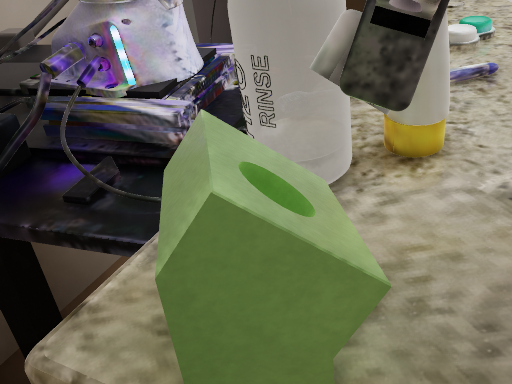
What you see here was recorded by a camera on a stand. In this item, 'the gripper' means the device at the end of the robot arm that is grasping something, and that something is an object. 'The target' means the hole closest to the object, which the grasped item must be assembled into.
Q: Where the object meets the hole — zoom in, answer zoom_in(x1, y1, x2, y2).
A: zoom_in(200, 60, 480, 340)
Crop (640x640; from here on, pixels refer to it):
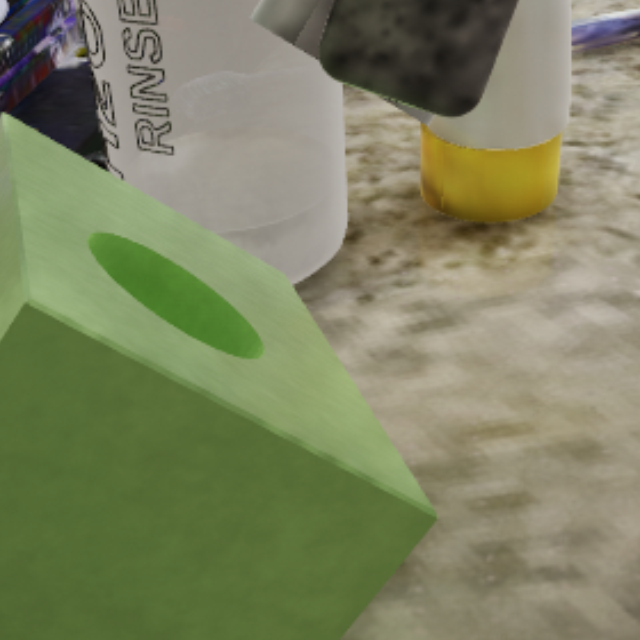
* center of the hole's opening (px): (177, 293)
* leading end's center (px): (338, 72)
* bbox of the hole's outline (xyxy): [87, 232, 264, 359]
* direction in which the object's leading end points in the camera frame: [-0.50, 0.83, 0.24]
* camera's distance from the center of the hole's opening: 18.9 cm
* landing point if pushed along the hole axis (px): (186, 294)
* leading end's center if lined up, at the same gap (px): (331, 68)
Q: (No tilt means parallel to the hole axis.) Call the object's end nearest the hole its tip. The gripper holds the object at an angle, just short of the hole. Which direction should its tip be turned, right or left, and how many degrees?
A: Left, 3 degrees
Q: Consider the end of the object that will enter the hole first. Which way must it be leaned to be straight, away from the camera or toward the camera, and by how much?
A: Away from the camera, 2°
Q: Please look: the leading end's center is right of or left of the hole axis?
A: right
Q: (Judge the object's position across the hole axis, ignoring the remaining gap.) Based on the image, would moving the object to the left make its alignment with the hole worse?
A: No
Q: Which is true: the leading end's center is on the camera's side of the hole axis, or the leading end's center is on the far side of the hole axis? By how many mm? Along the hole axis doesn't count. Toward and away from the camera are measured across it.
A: far side, 2.8 mm
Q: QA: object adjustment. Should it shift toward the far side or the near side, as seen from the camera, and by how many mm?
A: Near side, 2.8 mm
